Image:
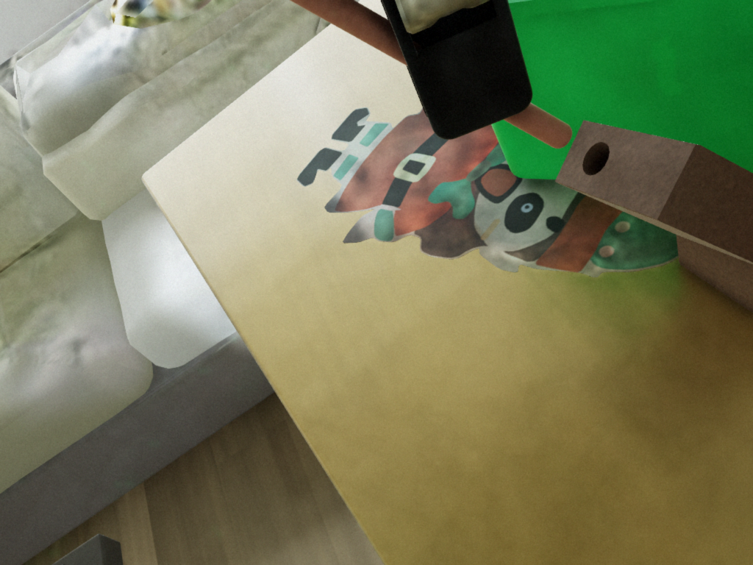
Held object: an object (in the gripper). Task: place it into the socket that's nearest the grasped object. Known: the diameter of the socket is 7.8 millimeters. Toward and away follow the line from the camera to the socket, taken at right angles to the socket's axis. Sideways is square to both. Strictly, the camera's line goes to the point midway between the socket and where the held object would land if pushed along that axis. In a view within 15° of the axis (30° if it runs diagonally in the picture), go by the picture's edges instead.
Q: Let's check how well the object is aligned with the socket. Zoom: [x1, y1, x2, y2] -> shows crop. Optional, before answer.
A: [520, 60, 660, 200]
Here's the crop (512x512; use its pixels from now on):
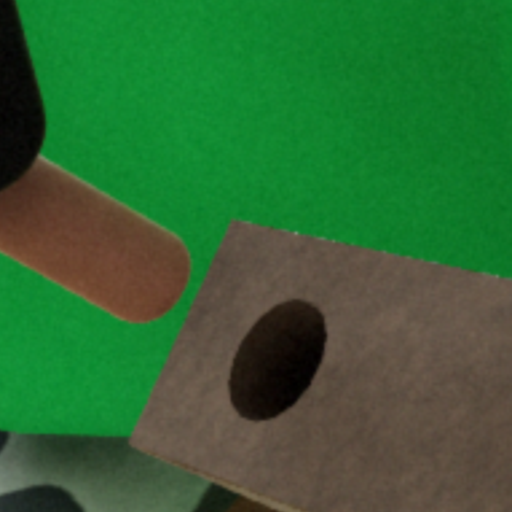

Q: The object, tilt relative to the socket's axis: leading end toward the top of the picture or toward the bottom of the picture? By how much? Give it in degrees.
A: Down, 4°

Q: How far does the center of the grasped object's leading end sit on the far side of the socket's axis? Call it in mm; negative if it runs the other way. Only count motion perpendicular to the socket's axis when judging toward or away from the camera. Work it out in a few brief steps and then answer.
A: Leading end at (171, 290), socket at (276, 360)
Gap along the axis ≈ 6.0 mm
Pushed straight in, it lands at (240, 323)
Its miss has a component of 49.6 px to the far side
Scale that way ≈ 9.94 px/mm
Offset = 49.6 / 9.94 = 5.0 mm
So: 5.0

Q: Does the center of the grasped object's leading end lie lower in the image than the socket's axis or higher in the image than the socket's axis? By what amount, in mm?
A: Higher, 1.1 mm

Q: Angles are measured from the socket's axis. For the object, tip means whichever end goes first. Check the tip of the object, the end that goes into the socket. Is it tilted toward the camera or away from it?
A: Toward the camera

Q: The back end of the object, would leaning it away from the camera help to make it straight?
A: No

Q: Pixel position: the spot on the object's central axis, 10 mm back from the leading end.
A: (46, 218)

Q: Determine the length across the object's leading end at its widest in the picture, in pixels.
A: 97 px

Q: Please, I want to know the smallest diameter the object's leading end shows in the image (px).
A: 44 px

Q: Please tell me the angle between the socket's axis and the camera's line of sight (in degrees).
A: 52°

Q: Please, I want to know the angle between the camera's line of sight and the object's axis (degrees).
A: 61°

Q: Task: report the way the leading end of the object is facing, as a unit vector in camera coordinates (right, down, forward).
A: [0.87, 0.36, 0.34]

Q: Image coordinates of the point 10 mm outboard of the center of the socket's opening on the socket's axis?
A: (156, 303)

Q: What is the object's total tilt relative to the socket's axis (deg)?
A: 8°
